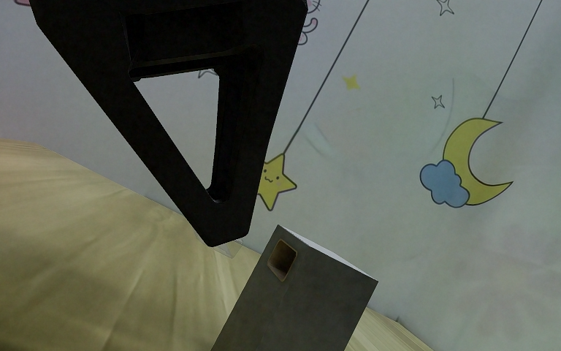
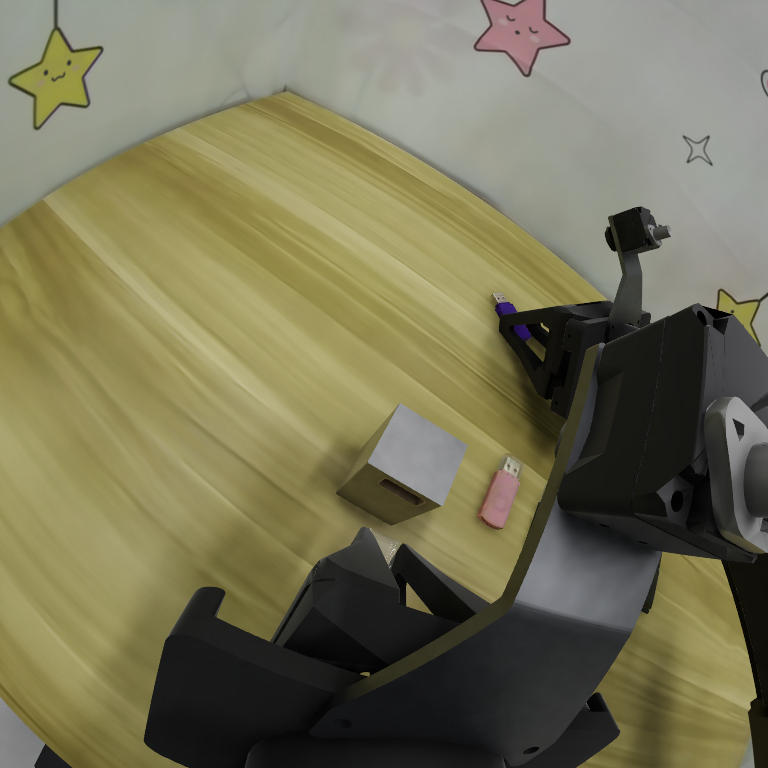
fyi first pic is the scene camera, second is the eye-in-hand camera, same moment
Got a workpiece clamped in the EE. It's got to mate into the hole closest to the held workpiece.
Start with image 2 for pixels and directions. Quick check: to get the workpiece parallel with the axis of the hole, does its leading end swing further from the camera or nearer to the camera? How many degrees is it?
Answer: nearer, 2°
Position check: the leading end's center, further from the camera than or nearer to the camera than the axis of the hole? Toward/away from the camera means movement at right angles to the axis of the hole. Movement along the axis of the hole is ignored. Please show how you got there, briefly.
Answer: Image 2: leading end at [381, 535], hole at [401, 492]
Image 1: leading end at [233, 241], hole at [281, 258]
Let g be the gap along the axis, d the offset away from image 2's camera, and s the offset to the right in image 2
s ≈ 0.7 mm
In image 2 it looks 20.4 mm out along the axis: 0.94 g + 0.35 d = 20.4
In image 1 it looks 1.9 mm across the axis (down is positive): 1.0 d - 0.09 s = 1.9
Solving: g = 21.0 mm, d = 2.0 mm
Answer: further
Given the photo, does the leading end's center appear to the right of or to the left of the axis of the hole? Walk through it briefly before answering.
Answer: Leading end at [381, 535], hole at [401, 492]
Gap along the axis ≈ 21.0 mm
Pushed straight in, it lands at [402, 494]
Its miss has a component of 1.6 px to the right
Scale that way ≈ 2.25 px/mm
Offset = 1.6 / 2.25 = 0.7 mm
Answer: right
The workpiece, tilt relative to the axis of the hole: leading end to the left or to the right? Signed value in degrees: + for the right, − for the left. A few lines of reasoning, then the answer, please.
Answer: Leading end at [381, 535]
10 mm back along its center line: [374, 556]
If it were straight, that would be at [371, 555]
The difference has a component of 3.1 px to the right
At about 2.39 px/mm, that's 3.1 / 2.39 = 1.3 mm
Its tail end leans asin(1.3 / 10) = 7° that way, so its leading end points to the left
Answer: -7
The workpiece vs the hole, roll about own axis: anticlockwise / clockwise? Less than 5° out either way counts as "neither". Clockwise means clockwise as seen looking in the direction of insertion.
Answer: clockwise
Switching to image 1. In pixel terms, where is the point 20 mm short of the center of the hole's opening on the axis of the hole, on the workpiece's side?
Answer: [237, 237]
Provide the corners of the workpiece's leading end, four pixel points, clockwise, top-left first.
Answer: [234, 224], [244, 242], [232, 260], [223, 240]
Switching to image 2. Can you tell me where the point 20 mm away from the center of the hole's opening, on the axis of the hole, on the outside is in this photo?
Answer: [381, 531]
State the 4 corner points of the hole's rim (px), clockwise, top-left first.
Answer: [377, 483], [385, 478], [425, 501], [415, 505]
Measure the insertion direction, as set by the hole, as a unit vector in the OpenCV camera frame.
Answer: [0.43, -0.72, 0.54]
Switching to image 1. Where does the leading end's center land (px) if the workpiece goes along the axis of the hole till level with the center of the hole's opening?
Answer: [280, 263]
